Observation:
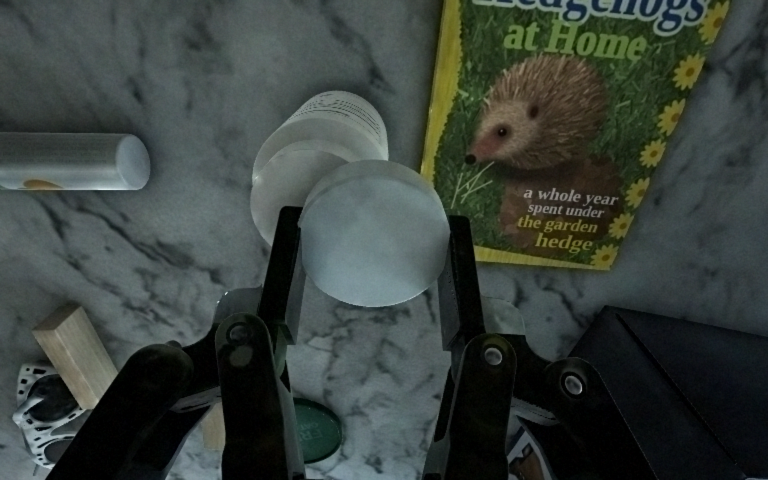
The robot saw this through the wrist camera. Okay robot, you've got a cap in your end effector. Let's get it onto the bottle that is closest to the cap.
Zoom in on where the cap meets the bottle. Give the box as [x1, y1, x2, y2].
[150, 30, 530, 410]
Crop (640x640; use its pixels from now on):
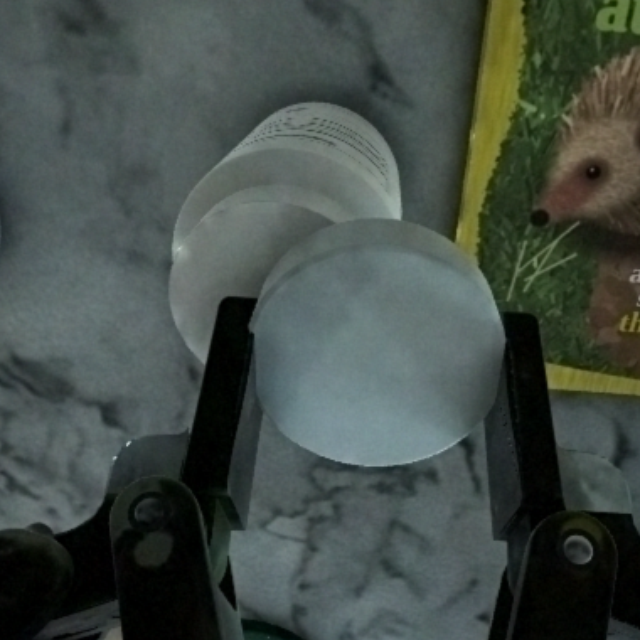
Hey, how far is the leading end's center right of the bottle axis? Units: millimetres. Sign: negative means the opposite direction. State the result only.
20.2
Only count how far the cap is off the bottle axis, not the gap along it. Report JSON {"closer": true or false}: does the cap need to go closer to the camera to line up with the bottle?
{"closer": true}
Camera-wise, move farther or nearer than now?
Nearer
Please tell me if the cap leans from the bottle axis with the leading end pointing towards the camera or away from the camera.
towards
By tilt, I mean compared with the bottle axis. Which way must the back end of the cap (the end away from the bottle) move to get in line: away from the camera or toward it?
Toward it
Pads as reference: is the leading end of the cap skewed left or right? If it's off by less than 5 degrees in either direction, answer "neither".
neither
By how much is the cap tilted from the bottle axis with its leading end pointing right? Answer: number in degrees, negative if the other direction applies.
-1
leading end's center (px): (376, 333)
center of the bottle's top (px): (276, 306)
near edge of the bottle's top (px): (290, 202)
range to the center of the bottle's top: 12.5 cm
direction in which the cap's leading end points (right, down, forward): [-0.01, -0.52, 0.85]
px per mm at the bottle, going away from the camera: 4.6
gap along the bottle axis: 1.4 mm
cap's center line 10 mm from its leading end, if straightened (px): (376, 358)
